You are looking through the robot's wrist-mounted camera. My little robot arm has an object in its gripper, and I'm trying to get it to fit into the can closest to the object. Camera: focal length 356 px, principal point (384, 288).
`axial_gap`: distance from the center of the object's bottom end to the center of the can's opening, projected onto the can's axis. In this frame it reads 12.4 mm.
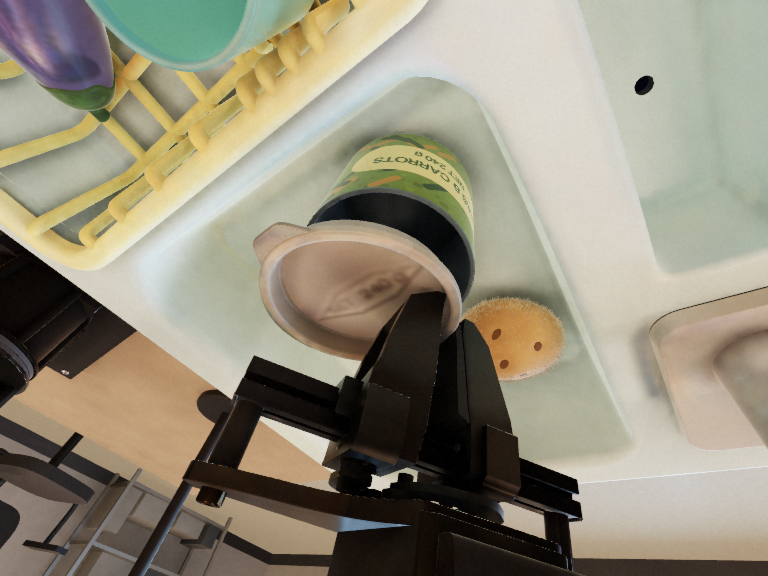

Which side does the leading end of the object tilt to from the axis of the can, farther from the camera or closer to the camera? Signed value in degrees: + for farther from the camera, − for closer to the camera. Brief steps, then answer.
If it were straight, the object would be seen about 42° from end-on
It's seen about 50° from end-on
Its rear end leans 50 - 42 = 8° farther from the camera, so its leading end points closer to the camera
=> -8

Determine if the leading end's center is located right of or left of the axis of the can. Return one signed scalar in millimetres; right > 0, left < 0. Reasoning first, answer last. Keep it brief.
Leading end at (363, 288), can at (385, 270)
Gap along the axis ≈ 12.4 mm
Pushed straight in, it lands at (370, 267)
Its miss has a component of 15.0 px left
Scale that way ≈ 2.76 px/mm
Offset = 15.0 / 2.76 = 5.4 mm
=> -5.4

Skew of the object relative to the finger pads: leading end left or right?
Left
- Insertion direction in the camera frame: [0.17, -0.63, 0.76]
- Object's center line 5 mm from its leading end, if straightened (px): (359, 298)
